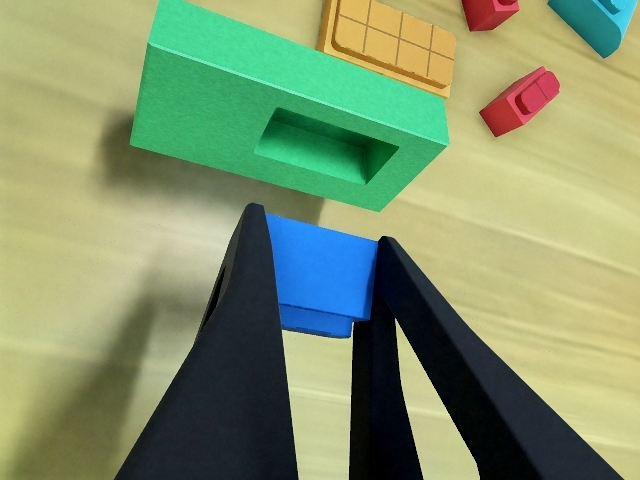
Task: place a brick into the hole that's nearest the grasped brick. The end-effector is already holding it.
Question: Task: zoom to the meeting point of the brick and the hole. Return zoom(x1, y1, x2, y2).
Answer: zoom(90, 70, 460, 440)
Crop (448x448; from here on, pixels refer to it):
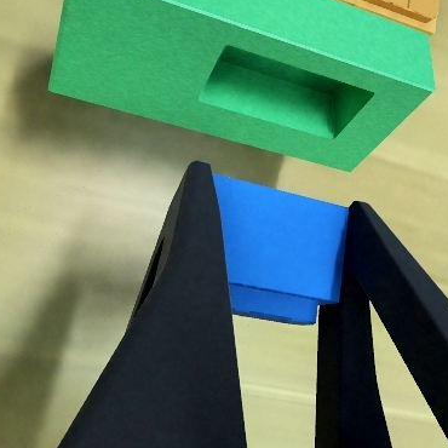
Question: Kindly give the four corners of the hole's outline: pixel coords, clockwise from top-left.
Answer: (225, 44), (376, 93), (333, 140), (196, 100)
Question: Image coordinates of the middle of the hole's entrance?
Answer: (285, 96)
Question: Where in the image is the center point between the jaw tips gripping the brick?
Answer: (272, 201)
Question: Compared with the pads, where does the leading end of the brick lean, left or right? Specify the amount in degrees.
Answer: 0°
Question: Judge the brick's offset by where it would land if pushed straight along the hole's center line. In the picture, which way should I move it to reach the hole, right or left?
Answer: right
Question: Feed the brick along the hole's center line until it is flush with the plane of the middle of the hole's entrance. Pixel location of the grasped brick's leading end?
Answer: (270, 86)
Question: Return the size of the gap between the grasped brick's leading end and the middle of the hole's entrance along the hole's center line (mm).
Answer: 29
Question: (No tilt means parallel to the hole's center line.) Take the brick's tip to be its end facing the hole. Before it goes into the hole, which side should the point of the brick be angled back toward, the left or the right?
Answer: It should be angled back toward the left.
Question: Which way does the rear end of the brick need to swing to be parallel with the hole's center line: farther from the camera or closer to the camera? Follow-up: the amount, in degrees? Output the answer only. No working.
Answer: 15° closer
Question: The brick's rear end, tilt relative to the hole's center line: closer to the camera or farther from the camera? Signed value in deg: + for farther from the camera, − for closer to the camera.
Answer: 15
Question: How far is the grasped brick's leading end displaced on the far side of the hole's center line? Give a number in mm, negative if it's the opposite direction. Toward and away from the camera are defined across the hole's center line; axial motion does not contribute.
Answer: -3
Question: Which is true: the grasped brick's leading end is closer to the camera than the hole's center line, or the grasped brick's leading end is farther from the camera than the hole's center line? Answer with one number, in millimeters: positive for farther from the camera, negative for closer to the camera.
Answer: -3
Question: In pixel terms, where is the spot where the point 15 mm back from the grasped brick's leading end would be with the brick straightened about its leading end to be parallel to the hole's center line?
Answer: (263, 265)
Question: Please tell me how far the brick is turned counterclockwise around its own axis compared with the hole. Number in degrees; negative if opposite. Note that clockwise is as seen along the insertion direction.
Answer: -1
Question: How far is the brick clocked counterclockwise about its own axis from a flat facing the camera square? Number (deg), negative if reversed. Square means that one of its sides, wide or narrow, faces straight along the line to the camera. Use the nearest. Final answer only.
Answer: -20
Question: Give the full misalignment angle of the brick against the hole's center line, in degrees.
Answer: 16
